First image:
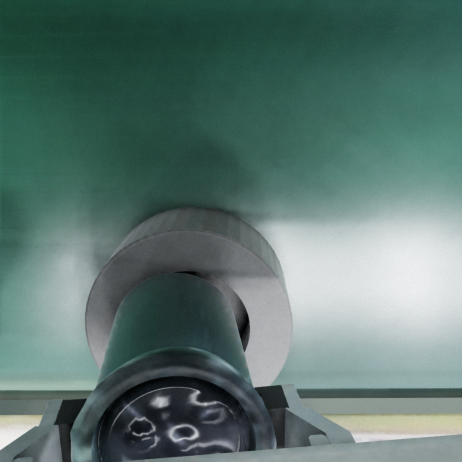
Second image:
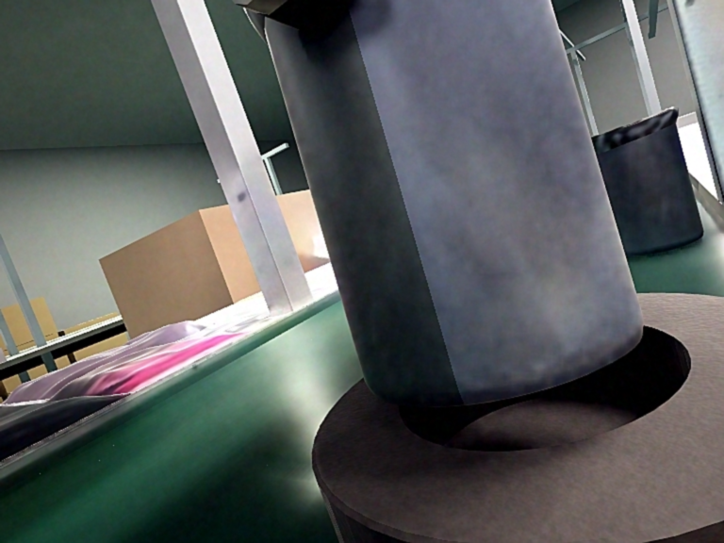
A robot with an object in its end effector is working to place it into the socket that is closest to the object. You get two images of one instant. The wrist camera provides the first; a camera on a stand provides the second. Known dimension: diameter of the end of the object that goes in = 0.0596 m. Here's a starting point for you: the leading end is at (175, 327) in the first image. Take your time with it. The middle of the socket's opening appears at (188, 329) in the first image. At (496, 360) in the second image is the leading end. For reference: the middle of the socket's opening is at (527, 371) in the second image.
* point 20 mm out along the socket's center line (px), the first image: (184, 348)
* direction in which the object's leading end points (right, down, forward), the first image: [-0.10, -0.25, 0.96]
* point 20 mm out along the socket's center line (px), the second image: (502, 291)
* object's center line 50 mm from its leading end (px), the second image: (435, 147)
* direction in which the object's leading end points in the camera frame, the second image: [0.28, 0.96, -0.01]
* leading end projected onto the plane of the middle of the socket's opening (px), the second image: (504, 384)
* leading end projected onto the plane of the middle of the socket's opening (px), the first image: (176, 322)
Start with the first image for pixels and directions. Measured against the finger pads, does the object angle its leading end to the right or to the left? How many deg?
0°
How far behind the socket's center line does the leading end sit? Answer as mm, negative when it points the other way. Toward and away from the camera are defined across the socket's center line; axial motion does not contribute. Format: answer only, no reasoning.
-2.3
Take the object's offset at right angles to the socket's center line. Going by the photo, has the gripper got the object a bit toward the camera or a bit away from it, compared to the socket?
A bit toward the camera, 2.3 mm.
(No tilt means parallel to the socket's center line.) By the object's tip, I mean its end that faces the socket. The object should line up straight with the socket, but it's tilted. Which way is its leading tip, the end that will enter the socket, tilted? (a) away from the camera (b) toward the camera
a
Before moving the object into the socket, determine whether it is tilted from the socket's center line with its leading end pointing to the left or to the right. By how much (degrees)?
left, 6°
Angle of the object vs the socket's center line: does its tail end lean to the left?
no
